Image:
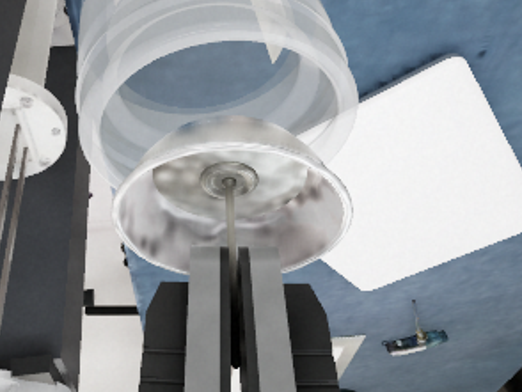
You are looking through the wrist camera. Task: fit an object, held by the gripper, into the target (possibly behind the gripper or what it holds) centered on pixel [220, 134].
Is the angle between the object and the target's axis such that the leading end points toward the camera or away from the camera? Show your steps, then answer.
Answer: If it were straight, the object would be seen about 54° from end-on
It's seen about 52° from end-on
Its tail end leans 54 - 52 = 2° toward the camera, so its leading end points away from the camera
Answer: away
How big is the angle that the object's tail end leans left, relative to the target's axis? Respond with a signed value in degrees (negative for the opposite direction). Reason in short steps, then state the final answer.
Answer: Leading end at (228, 161)
30 mm back along its center line: (233, 299)
If it were straight, that would be at (254, 299)
The difference has a component of 20.3 px left
At about 5.68 px/mm, that's 20.3 / 5.68 = 3.6 mm
Its tail end leans asin(3.6 / 30) = 7° that way, so its leading end points right
Answer: +7
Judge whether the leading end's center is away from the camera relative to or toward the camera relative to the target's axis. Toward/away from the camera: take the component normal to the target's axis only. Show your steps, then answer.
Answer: Leading end at (228, 161), target at (220, 134)
Gap along the axis ≈ 4.8 mm
Pushed straight in, it lands at (225, 144)
Its miss has a component of 10.5 px away from the camera
Scale that way ≈ 2.85 px/mm
Offset = 10.5 / 2.85 = 3.7 mm
Answer: away
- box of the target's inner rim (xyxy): [99, 44, 341, 203]
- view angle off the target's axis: 51°
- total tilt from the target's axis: 7°
